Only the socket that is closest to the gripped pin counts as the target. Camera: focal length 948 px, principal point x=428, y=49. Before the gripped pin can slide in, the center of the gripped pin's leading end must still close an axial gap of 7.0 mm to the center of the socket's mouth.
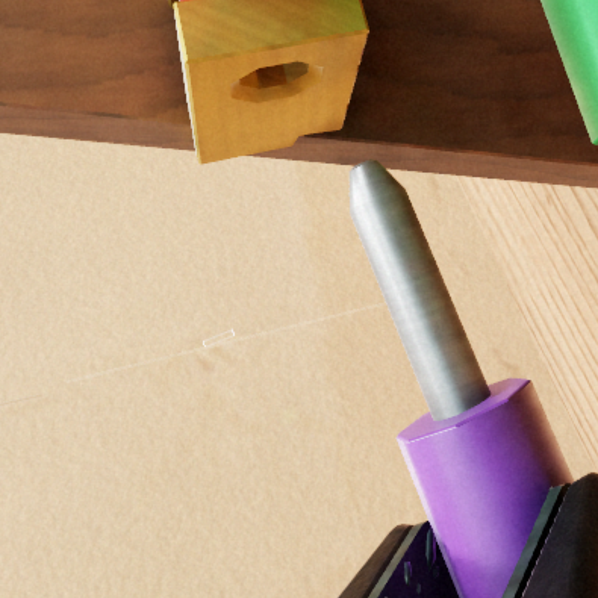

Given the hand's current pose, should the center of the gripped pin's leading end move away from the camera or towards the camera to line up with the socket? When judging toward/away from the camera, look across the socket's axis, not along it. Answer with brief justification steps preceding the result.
Leading end at x=362, y=163, socket at x=277, y=82
Gap along the axis ≈ 7.0 mm
Pushed straight in, it lands at x=346, y=100
Its miss has a component of 33.8 px away from the camera
Scale that way ≈ 3.65 px/mm
Offset = 33.8 / 3.65 = 9.3 mm
=> Towards
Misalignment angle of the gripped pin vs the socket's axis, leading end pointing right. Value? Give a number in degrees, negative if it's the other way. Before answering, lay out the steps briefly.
Leading end at x=362, y=163
30 mm back along its center line: x=483, y=458
If it were straight, that would be at x=444, y=481
The difference has a component of 47.1 px right
At about 11.0 px/mm, that's 47.1 / 11.0 = 4.3 mm
Its rear end leans asin(4.3 / 30) = 8° that way, so its leading end points left
=> -8
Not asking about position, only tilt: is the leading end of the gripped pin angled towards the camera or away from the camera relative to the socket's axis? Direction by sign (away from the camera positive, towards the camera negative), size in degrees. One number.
-10
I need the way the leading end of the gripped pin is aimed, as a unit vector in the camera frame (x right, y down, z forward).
[-0.39, -0.90, 0.18]
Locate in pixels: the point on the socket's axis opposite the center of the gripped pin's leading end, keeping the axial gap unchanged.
x=293, y=152
